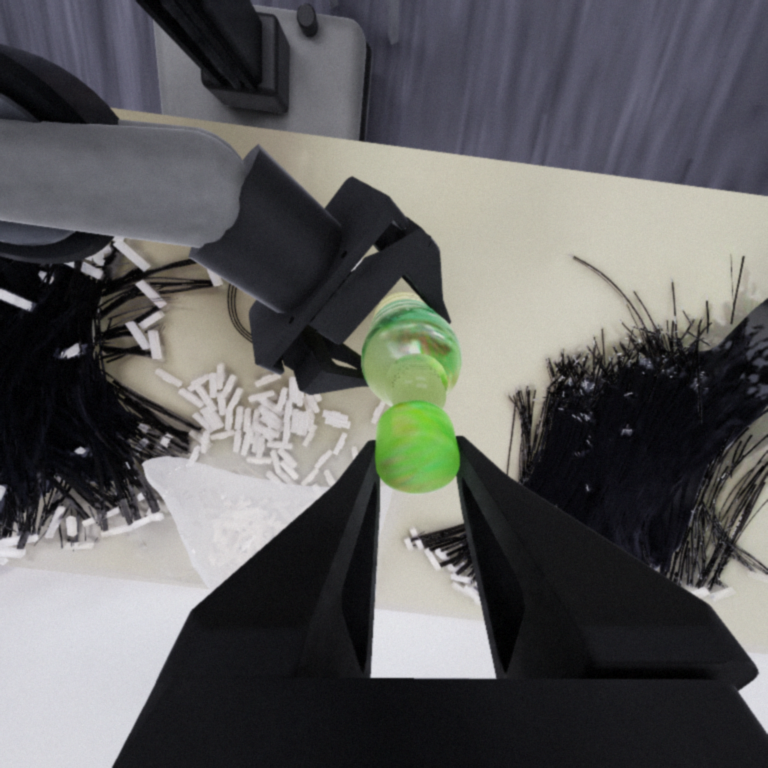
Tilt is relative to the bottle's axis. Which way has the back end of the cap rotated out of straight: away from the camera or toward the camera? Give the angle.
Away from the camera, 10°
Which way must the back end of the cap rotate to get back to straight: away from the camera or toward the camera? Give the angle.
Toward the camera, 10°
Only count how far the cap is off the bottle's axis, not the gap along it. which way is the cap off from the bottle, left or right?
left
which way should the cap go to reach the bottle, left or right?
right
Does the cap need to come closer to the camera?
Yes.
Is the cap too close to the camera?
No.
